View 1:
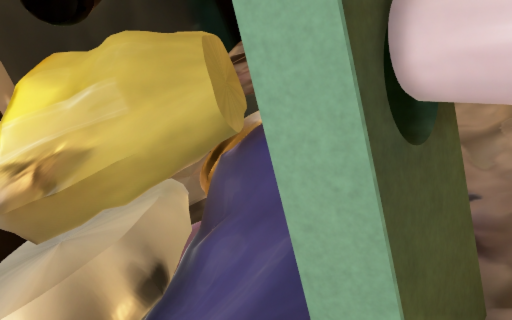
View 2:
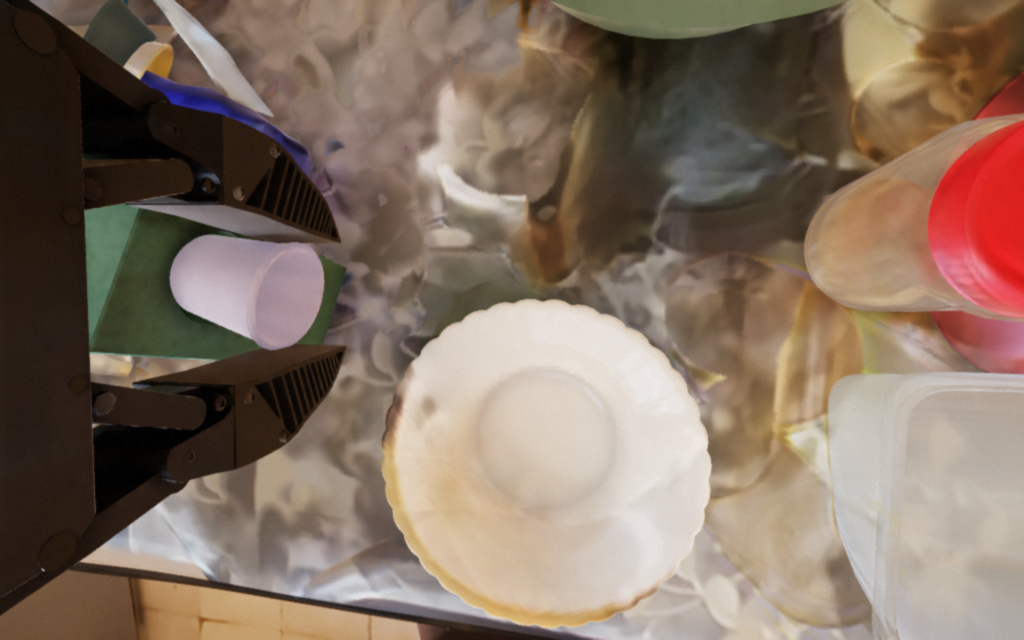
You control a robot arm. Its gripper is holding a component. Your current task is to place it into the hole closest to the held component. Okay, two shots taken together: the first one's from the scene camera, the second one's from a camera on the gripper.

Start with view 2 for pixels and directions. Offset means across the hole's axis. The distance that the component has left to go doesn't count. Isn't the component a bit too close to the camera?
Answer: Yes
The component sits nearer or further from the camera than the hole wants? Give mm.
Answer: Nearer, 8.0 mm.
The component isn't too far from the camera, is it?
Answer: No, it isn't.
